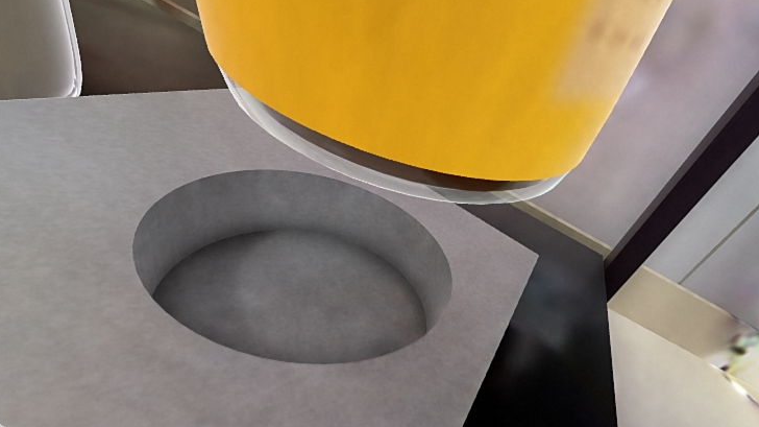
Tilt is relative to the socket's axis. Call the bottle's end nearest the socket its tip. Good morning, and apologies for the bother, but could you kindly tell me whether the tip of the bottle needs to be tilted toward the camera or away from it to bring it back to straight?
Toward
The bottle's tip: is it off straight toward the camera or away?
Away, by 4°.
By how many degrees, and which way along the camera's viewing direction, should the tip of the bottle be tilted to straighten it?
4° toward the camera
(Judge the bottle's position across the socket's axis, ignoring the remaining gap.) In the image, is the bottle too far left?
No
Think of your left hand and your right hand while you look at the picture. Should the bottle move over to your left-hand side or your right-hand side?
It should move over to the left-hand side.
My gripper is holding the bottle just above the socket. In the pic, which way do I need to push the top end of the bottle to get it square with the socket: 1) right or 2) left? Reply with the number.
1
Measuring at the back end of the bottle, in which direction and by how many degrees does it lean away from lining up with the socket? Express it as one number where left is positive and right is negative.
+7°
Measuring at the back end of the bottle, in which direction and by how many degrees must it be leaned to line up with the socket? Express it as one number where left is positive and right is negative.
-7°
